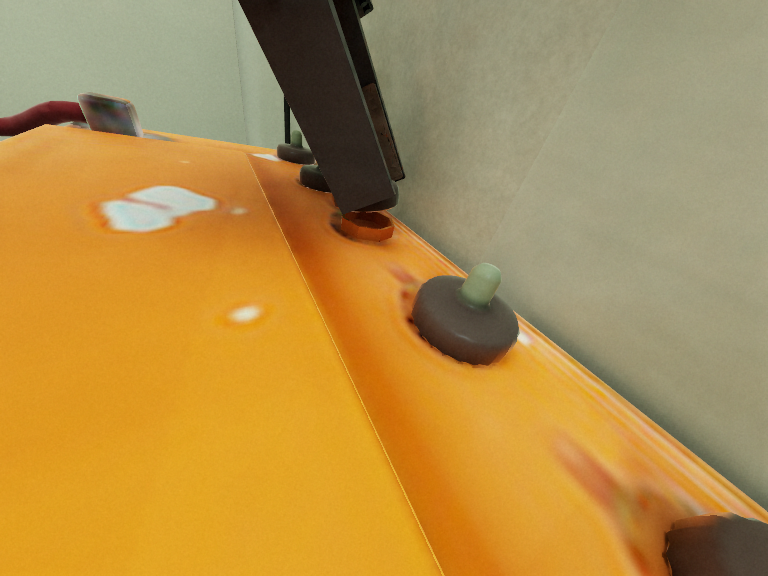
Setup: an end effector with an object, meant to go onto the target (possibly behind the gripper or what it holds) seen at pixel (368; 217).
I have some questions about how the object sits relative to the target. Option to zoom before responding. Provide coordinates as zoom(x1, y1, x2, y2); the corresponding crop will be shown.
zoom(300, 150, 430, 280)
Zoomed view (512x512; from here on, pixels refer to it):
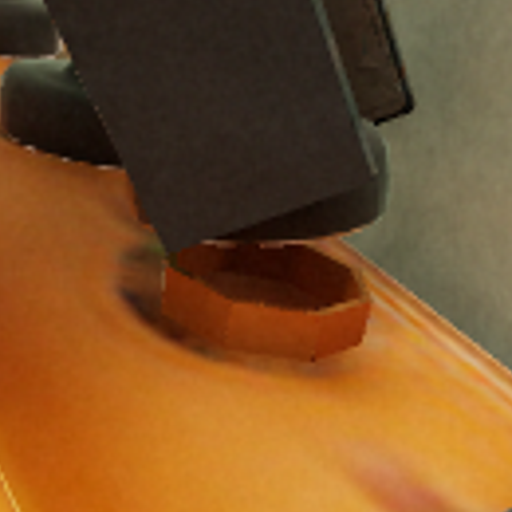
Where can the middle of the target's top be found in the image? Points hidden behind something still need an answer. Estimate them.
[269, 267]
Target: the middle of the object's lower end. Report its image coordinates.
[261, 210]
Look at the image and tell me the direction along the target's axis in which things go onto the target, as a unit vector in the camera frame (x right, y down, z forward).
[-0.22, 0.78, 0.58]
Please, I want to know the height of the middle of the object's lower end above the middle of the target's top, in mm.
6.1 mm
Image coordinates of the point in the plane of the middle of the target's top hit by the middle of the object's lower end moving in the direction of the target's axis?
[253, 252]
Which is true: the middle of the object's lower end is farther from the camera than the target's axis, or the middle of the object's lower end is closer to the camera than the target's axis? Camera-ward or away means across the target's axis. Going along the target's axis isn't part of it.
farther
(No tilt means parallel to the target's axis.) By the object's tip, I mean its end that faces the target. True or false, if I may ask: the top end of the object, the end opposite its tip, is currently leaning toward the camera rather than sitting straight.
False
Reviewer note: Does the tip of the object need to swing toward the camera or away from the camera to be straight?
The tip needs to swing 2.4° away from the camera.
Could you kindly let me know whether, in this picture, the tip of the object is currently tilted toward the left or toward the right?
The tip is tilted toward the right.
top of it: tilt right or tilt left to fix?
right
